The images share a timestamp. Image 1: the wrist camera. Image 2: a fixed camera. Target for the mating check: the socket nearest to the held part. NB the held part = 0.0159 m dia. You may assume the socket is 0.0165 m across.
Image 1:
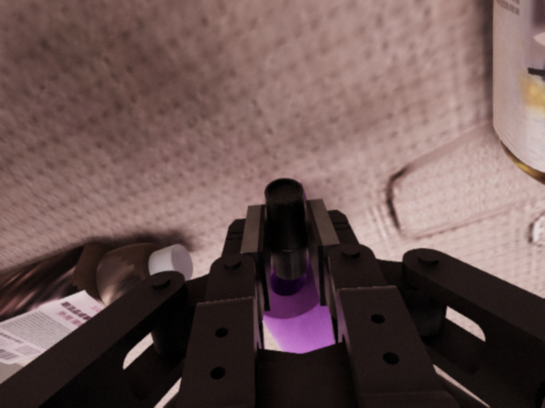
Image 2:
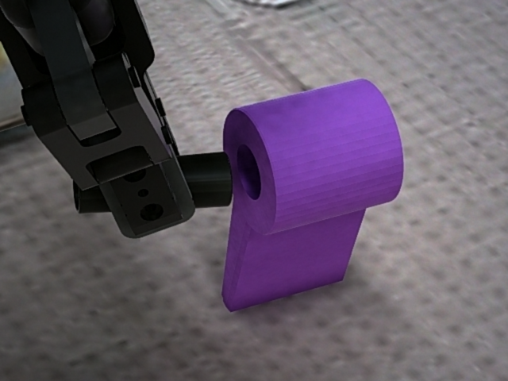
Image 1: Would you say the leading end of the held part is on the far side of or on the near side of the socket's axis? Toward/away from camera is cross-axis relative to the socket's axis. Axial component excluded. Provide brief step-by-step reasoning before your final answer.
Image 1: leading end at (289, 264), socket at (287, 279)
Image 2: leading end at (226, 178), socket at (248, 172)
Let g be the gap along the axis, d the offset away from image 1's camera, and s the offset to the right in image 1
s ≈ 3.4 mm
In image 1 it looks 5.2 mm out along the axis: 0.6 g + 0.8 d - 0.01 s = 5.2
In image 2 it looks 6.7 mm out along the axis: 0.94 g + 0.17 d + 0.3 s = 6.7
Solving: g = 5.6 mm, d = 2.3 mm
So: far side
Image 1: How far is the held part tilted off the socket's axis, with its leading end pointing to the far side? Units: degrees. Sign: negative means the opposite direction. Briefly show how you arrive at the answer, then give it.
Leading end at (289, 264)
30 mm back along its center line: (285, 217)
If it were straight, that would be at (269, 218)
The difference has a component of 4.7 px to the near side
At about 1.85 px/mm, that's 4.7 / 1.85 = 2.5 mm
Its back end leans asin(2.5 / 30) = 5° that way, so its leading end points to the far side
So: 5
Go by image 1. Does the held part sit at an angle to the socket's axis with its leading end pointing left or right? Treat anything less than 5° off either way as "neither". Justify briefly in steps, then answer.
Leading end at (289, 264)
30 mm back along its center line: (285, 217)
If it were straight, that would be at (269, 218)
The difference has a component of 15.0 px right
At about 2.68 px/mm, that's 15.0 / 2.68 = 5.6 mm
Its back end leans asin(5.6 / 30) = 11° that way, so its leading end points left
So: left
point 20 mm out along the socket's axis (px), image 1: (274, 251)
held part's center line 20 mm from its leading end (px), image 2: (158, 184)
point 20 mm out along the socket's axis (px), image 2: (184, 188)
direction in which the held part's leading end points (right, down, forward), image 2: [0.97, -0.08, 0.23]
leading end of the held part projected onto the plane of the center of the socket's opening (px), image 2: (244, 174)
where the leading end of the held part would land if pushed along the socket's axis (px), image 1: (293, 271)
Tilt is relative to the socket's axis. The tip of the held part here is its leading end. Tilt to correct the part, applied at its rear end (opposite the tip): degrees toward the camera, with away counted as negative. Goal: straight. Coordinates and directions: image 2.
7°
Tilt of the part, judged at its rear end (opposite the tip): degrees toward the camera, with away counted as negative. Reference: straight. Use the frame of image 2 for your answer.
-7°
